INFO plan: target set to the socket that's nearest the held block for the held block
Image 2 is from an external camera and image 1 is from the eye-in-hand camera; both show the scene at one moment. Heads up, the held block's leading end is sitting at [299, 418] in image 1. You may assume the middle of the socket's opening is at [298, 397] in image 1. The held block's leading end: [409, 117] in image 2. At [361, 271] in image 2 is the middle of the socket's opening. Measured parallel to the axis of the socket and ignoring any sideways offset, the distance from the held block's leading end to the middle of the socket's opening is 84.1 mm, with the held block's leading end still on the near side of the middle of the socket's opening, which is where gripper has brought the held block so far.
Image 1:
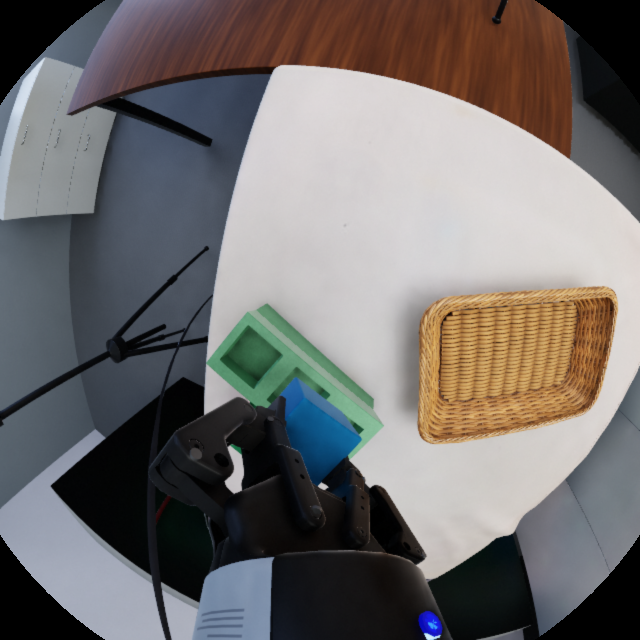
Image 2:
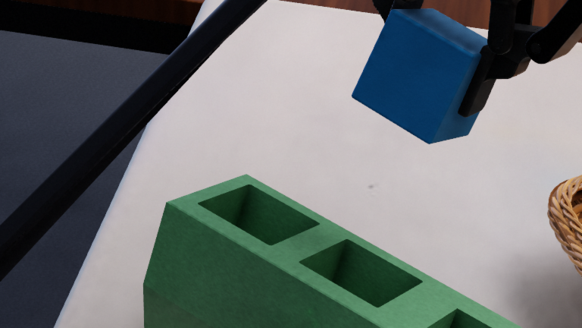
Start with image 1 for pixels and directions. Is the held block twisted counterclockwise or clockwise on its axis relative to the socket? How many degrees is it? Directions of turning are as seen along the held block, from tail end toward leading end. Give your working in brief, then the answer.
Across its leading end, its midline runs from [279, 440] to [319, 394]
Matched to the socket, that would run from [278, 440] to [320, 394]
So it's rolled about 0°
Final answer: 0°
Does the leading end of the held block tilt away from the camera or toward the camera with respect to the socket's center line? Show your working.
Leading end at [299, 418]
30 mm back along its center line: [304, 435]
If it were straight, that would be at [298, 437]
The difference has a component of 1.2 px toward the camera
At about 1.26 px/mm, that's 1.2 / 1.26 = 1.0 mm
Its tail end leans asin(1.0 / 30) = 2° that way, so its leading end points away from the camera
Final answer: Away
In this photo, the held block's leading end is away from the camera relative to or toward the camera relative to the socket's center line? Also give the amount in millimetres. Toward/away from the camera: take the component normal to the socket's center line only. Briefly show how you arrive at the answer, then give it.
Image 1: leading end at [299, 418], socket at [298, 397]
Image 2: leading end at [409, 117], socket at [361, 271]
Let g be the gap along the axis, d the offset away from image 1's camera, and s the offset to the right in image 1
s ≈ 1.1 mm
In image 1 it looks 16.5 mm out along the axis: 0.36 g + 0.93 d = 16.5
In image 2 it looks 81.9 mm out along the axis: 0.9 g - 0.42 d + 0.13 s = 81.9
Solving: g = 84.0 mm, d = -14.8 mm
Final answer: Toward, 14.8 mm
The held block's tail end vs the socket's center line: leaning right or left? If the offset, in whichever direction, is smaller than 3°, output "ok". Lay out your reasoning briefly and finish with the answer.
Leading end at [299, 418]
30 mm back along its center line: [304, 435]
If it were straight, that would be at [298, 437]
The difference has a component of 5.5 px right
At about 1.49 px/mm, that's 5.5 / 1.49 = 3.7 mm
Its tail end leans asin(3.7 / 30) = 7° that way, so its leading end points left
Final answer: Right
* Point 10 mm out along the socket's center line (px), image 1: [298, 400]
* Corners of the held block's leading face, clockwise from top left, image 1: [295, 375], [342, 411], [302, 455], [254, 423]
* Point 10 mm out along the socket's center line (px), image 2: [367, 255]
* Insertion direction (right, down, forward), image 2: [-0.28, 0.88, 0.38]
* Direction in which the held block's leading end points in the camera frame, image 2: [-0.39, 0.86, 0.33]
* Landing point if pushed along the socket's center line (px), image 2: [360, 259]
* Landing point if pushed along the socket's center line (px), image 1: [299, 385]
